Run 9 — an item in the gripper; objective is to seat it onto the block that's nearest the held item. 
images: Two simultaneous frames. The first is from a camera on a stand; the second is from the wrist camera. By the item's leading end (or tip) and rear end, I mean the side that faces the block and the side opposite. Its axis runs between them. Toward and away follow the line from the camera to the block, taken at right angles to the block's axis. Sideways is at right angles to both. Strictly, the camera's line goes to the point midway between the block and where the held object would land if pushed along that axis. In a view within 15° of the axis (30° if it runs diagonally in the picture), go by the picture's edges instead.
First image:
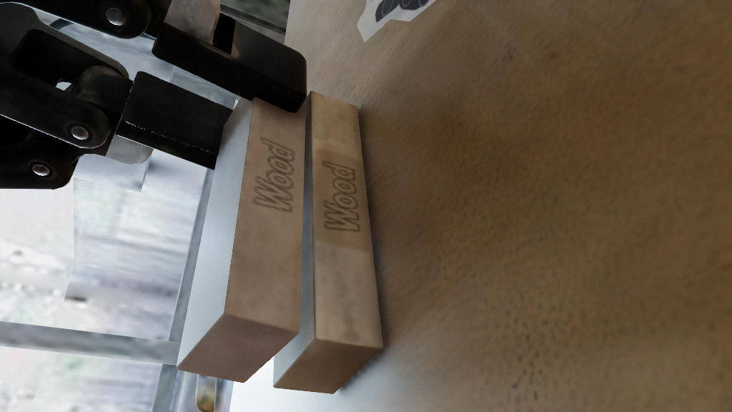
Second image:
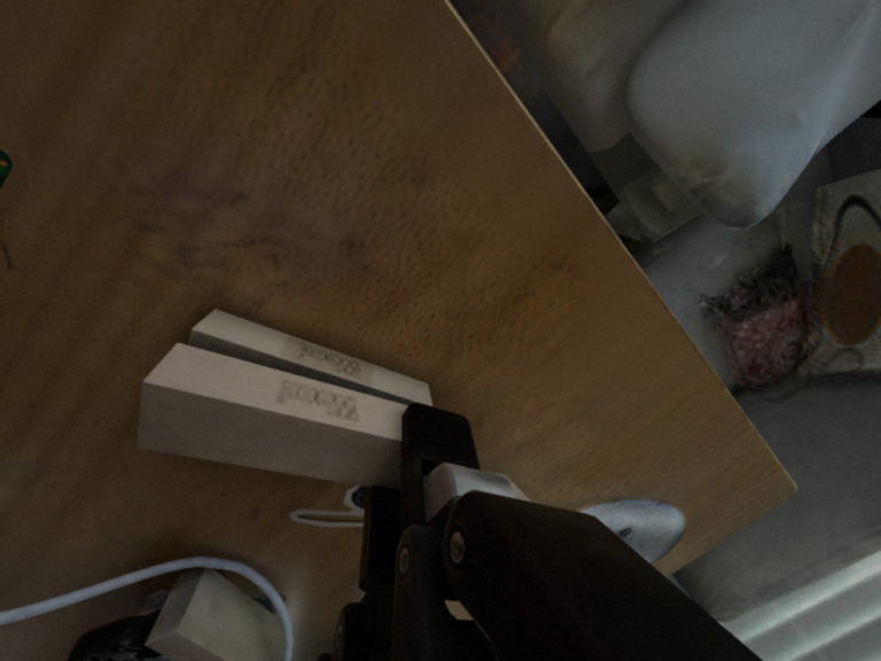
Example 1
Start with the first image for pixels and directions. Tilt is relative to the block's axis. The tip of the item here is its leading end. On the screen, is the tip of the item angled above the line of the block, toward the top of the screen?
No

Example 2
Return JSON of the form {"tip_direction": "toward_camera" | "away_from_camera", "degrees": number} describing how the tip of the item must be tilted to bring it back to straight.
{"tip_direction": "toward_camera", "degrees": 5}
